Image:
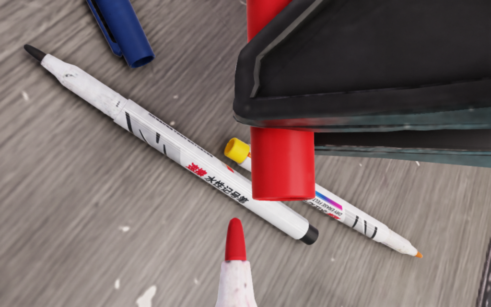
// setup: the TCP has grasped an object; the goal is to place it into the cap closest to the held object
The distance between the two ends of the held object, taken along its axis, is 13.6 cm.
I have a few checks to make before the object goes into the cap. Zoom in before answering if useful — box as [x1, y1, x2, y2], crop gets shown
[60, 17, 350, 307]
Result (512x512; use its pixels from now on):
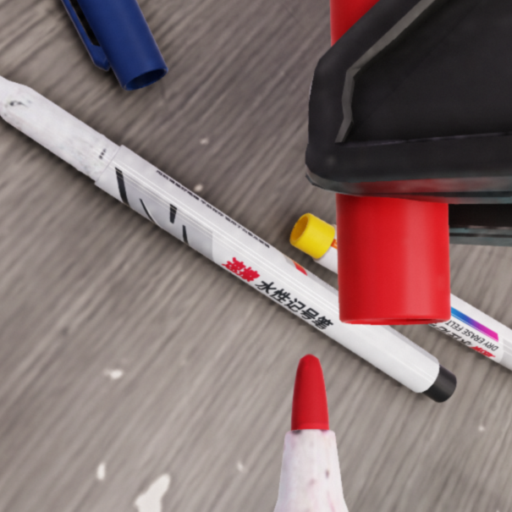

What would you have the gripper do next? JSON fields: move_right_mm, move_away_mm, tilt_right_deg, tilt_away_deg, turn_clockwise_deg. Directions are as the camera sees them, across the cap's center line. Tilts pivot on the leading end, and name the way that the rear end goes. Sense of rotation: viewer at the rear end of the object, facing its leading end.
{"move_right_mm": 8.2, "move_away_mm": 1.1, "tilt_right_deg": -1, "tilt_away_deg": 12, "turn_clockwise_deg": 0}

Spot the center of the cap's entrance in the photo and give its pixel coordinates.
x=394, y=321

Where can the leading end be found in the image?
x=309, y=354

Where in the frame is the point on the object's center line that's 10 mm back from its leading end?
x=310, y=466

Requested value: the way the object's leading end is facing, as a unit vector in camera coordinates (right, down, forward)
[-0.02, -0.92, 0.40]

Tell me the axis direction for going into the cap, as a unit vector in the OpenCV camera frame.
[-0.01, -0.98, 0.19]

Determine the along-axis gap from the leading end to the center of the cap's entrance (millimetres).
3

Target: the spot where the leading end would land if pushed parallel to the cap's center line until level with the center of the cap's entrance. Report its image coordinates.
x=309, y=321
